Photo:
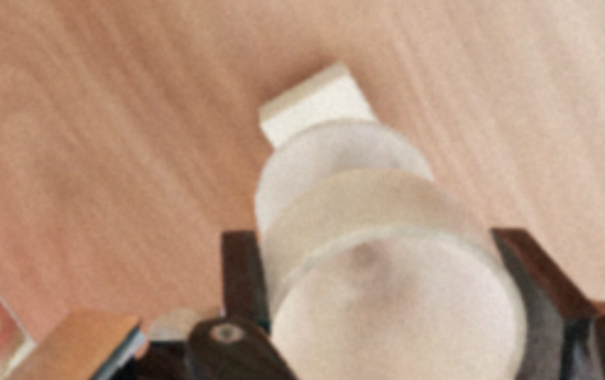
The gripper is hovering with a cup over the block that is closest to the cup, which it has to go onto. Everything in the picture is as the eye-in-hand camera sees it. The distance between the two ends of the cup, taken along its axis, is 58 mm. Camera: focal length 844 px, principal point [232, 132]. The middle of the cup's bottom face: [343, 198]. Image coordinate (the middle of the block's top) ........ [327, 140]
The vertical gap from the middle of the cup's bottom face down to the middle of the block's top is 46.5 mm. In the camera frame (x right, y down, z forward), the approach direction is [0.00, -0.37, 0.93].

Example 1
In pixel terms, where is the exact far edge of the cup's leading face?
[363, 271]
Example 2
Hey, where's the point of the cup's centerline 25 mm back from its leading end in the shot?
[361, 251]
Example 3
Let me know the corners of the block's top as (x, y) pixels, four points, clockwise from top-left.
[257, 125], [347, 73], [396, 155], [309, 203]
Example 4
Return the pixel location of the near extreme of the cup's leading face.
[321, 119]
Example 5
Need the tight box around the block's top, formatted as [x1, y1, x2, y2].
[257, 73, 396, 203]
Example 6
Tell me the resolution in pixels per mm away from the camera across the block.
3.2
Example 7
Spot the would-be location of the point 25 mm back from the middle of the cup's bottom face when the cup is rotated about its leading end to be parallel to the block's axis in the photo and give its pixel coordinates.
[358, 251]
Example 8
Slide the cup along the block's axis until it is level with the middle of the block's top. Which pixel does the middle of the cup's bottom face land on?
[323, 126]
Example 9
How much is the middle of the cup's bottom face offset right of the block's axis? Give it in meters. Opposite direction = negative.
-0.0001
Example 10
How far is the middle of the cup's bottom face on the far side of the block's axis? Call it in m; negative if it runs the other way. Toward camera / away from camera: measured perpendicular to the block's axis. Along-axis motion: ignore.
-0.0046
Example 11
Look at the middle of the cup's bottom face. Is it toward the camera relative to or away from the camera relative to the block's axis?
toward
